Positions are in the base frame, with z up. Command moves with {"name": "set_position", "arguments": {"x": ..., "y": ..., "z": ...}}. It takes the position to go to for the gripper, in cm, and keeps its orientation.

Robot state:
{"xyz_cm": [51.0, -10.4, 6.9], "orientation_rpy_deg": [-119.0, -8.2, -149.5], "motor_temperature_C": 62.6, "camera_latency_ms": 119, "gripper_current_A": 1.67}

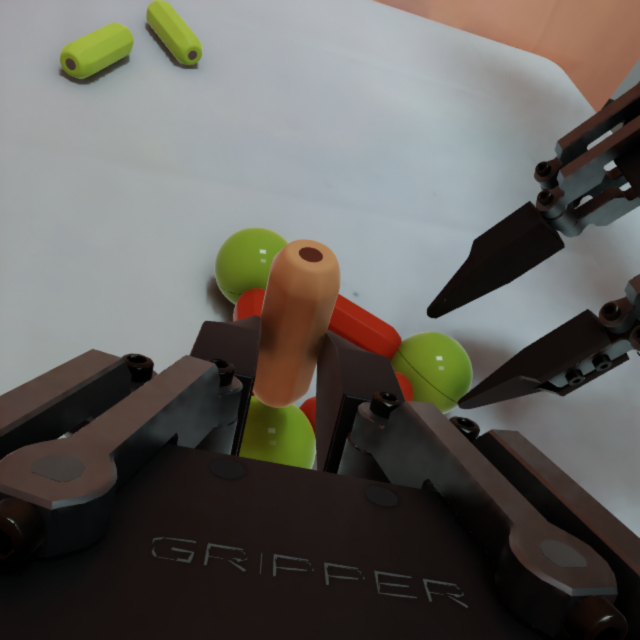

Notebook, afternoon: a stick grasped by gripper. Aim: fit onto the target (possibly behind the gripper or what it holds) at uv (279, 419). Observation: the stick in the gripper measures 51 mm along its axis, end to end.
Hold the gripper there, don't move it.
{"name": "set_position", "arguments": {"x": 51.0, "y": -10.4, "z": 6.9}}

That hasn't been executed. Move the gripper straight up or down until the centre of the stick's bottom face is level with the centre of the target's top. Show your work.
Now at [51.0, -10.4, 6.9]
Move by [0.0, 0.0, -1.4]
x: 51.0 + 0.0 = 51.0
y: -10.4 + 0.0 = -10.4
z: 6.9 - 1.4 = 5.5
=> {"name": "set_position", "arguments": {"x": 51.0, "y": -10.4, "z": 5.5}}
